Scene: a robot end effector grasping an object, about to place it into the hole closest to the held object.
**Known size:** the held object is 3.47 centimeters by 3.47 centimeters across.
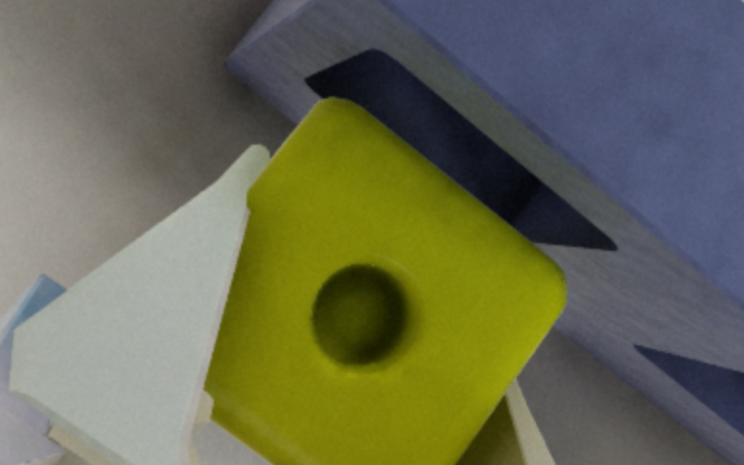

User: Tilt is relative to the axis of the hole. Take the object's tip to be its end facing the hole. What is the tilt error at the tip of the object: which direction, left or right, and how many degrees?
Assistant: Right, 2°
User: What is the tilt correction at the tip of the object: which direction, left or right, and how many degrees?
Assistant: Left, 2°
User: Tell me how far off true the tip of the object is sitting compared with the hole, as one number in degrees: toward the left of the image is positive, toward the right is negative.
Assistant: -2°
